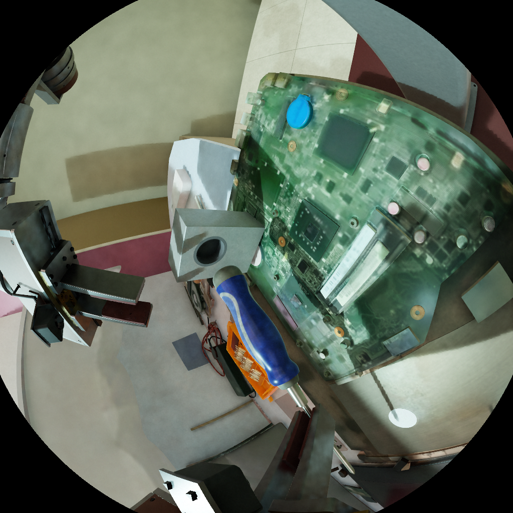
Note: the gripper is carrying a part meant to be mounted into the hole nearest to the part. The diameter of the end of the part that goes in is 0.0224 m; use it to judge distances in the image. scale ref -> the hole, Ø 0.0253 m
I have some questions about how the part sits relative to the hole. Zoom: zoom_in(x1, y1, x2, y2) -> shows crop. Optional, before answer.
zoom_in(160, 170, 350, 360)
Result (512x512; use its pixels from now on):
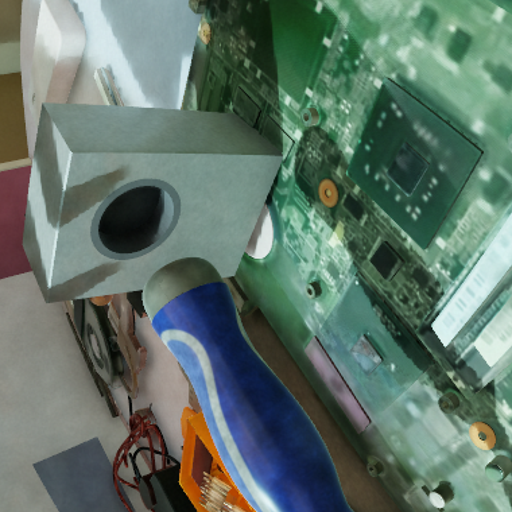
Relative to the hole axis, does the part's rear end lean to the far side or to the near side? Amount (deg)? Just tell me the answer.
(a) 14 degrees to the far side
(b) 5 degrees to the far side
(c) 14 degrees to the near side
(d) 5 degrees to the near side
a
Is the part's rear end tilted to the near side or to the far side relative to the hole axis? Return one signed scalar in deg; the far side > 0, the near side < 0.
14
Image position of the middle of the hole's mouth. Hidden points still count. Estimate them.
(137, 221)
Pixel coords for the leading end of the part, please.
(170, 270)
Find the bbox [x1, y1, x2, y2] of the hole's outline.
[98, 185, 173, 253]
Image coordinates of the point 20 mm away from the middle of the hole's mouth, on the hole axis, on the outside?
(165, 262)
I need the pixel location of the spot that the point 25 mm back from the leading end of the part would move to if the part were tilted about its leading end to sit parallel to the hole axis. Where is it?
(216, 334)
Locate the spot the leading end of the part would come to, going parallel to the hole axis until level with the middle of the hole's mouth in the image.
(136, 221)
